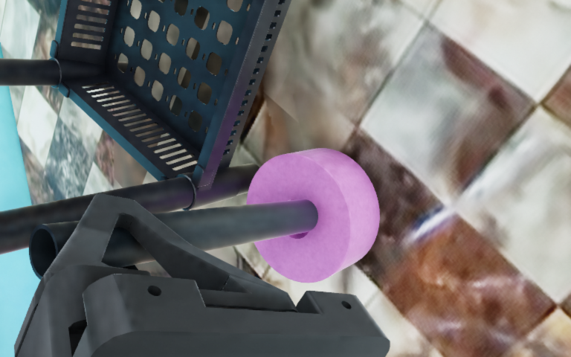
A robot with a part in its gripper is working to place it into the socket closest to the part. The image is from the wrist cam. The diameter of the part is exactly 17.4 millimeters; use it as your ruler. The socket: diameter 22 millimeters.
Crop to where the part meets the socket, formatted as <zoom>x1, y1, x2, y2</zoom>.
<zoom>200, 130, 360, 290</zoom>
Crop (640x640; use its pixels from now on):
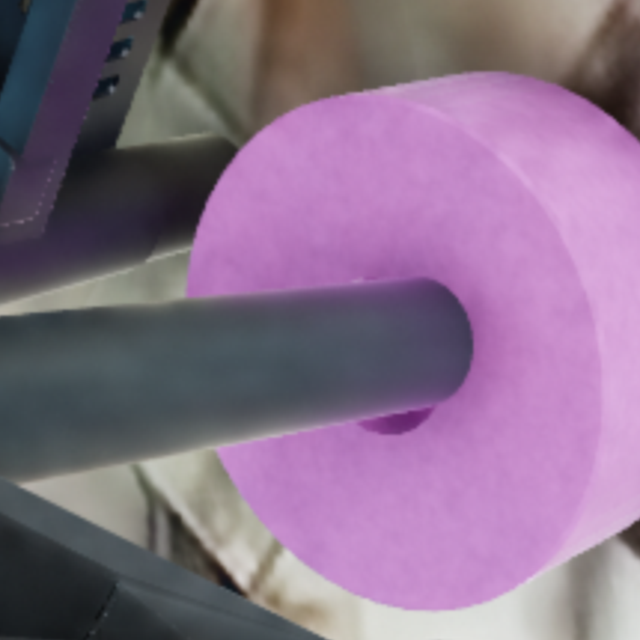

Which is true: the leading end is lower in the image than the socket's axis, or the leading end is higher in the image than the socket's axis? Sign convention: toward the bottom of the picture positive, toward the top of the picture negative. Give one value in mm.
-0.1

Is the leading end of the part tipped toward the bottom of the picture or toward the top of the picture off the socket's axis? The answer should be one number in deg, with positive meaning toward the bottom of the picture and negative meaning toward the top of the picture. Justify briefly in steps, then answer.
Leading end at [417, 341]
50 mm back along its center line: [167, 377]
If it were straight, that would be at [162, 432]
The difference has a component of 49.5 px toward the top of the picture
At about 8.83 px/mm, that's 49.5 / 8.83 = 5.6 mm
Its tail end leans asin(5.6 / 50) = 6° that way, so its leading end points toward the bottom of the picture
=> 6

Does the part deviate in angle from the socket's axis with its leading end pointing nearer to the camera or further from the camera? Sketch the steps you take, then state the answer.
Leading end at [417, 341]
50 mm back along its center line: [167, 377]
If it were straight, that would be at [162, 432]
The difference has a component of 20.5 px nearer to the camera
At about 6.23 px/mm, that's 20.5 / 6.23 = 3.3 mm
Its tail end leans asin(3.3 / 50) = 4° that way, so its leading end points further from the camera
=> Further

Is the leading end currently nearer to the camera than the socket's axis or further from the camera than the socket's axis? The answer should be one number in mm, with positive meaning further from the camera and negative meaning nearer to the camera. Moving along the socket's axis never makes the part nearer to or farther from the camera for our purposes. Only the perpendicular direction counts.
-10.6

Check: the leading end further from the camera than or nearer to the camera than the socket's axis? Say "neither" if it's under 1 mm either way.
Nearer
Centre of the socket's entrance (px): [378, 356]
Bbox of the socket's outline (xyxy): [315, 277, 444, 434]
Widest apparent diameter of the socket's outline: 161 px
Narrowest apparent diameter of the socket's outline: 124 px
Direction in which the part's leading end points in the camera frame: [0.60, -0.02, 0.80]
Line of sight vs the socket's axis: 39 deg
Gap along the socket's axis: 4.0 mm
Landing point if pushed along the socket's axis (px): [435, 335]
